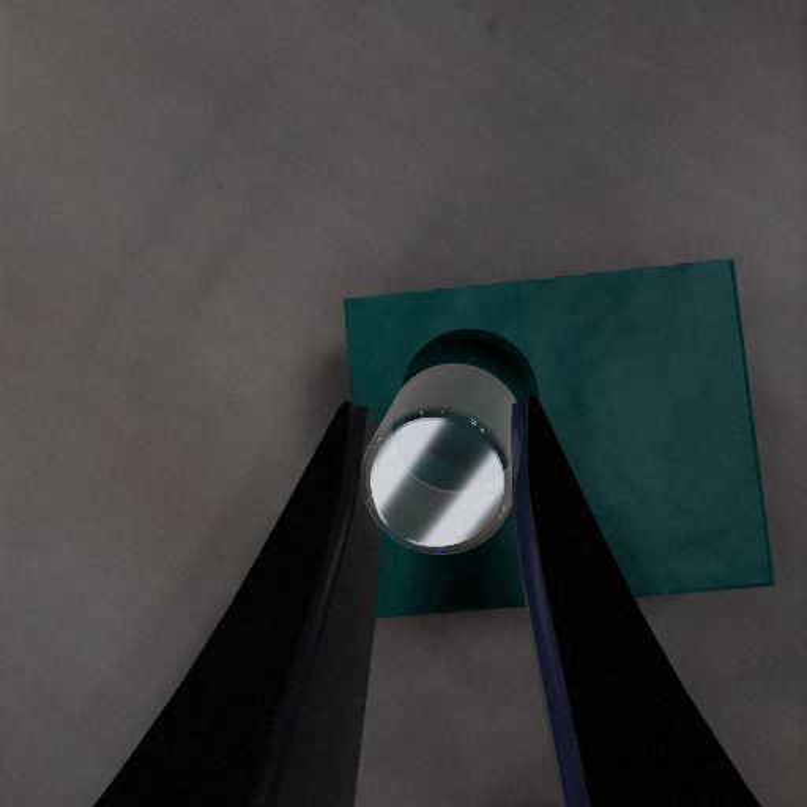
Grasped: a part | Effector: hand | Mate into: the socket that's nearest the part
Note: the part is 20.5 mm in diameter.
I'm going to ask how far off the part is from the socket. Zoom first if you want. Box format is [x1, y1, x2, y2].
[300, 290, 680, 670]
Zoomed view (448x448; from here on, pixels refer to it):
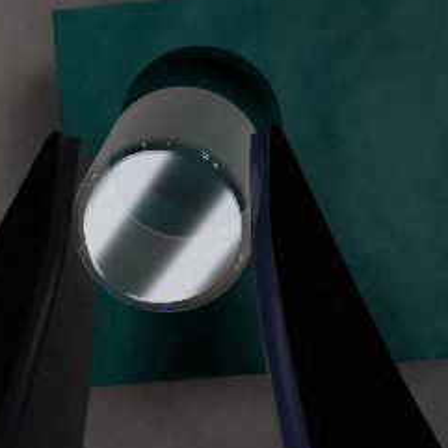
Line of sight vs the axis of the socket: 5 degrees
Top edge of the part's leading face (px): [180, 86]
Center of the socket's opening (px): [200, 125]
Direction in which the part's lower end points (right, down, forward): [0.15, -0.23, 0.96]
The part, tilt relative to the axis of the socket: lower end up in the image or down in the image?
Up
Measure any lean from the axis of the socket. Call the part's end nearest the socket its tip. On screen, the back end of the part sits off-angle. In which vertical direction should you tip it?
Up
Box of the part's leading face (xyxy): [104, 87, 263, 240]
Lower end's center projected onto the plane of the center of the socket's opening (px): [183, 167]
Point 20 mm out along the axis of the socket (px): [202, 110]
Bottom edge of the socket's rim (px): [200, 206]
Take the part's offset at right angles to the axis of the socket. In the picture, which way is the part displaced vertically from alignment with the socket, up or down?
Down
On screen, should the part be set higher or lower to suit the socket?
higher
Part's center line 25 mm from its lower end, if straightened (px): [183, 153]
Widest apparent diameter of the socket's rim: 162 px
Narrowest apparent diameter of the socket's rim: 160 px
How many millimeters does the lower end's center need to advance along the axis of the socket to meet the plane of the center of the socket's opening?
Can't tell exactly from nearly end-on: about 0 to 15 mm. A side view would help.
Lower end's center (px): [183, 165]
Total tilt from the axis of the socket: 19 degrees
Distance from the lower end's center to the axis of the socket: 6.1 mm
